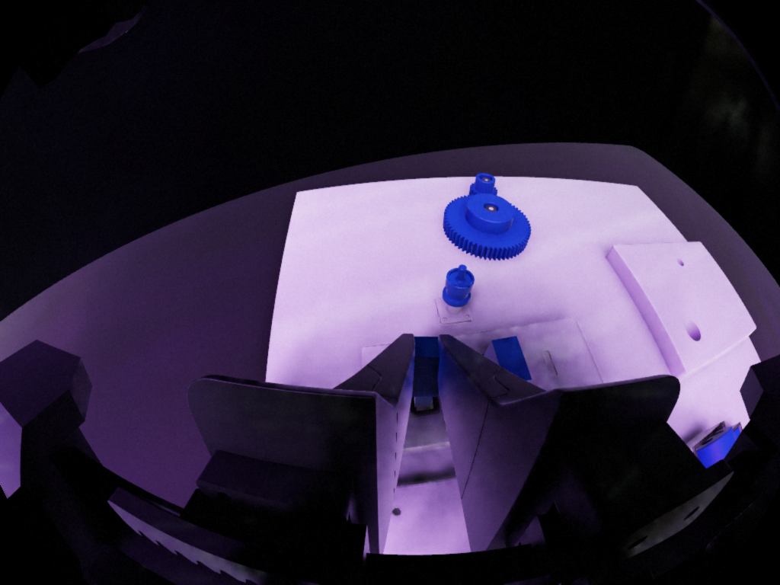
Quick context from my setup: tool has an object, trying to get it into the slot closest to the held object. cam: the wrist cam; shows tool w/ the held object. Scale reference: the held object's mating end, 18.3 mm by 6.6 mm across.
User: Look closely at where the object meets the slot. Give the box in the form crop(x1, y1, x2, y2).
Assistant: crop(360, 320, 470, 430)
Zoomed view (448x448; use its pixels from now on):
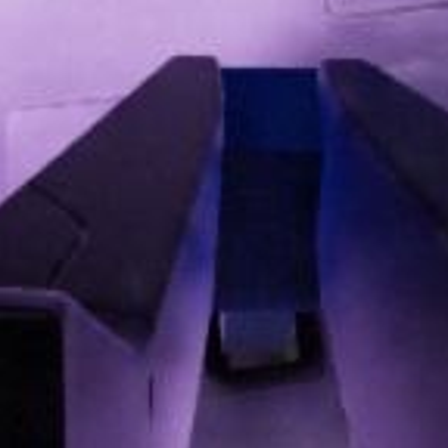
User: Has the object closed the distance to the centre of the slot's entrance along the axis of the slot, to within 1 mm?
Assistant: No
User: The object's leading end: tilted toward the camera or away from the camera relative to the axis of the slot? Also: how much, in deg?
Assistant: Toward, 14°
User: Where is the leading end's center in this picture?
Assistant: (251, 277)
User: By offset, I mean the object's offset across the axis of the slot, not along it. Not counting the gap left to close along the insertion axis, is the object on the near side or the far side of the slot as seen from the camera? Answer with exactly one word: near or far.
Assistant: near
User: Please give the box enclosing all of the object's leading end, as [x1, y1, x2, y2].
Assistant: [217, 206, 288, 353]
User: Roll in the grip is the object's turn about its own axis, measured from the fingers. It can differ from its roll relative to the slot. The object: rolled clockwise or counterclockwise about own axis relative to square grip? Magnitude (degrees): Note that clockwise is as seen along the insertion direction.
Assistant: Counterclockwise, 1°
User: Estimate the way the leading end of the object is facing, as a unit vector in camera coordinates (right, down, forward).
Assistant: [0.01, 0.79, 0.61]
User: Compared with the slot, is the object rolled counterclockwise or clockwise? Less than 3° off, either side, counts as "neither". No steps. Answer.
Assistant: Clockwise
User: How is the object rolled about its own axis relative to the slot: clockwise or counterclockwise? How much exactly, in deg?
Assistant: Clockwise, 8°
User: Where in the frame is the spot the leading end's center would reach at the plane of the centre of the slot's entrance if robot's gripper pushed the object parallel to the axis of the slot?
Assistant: (248, 297)
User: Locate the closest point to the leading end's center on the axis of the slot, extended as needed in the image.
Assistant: (254, 259)
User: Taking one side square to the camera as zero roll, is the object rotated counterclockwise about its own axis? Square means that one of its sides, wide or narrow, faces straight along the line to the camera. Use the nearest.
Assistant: Yes
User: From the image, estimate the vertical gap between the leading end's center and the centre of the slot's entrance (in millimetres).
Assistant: 6.3 mm
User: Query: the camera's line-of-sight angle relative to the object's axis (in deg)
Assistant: 34°
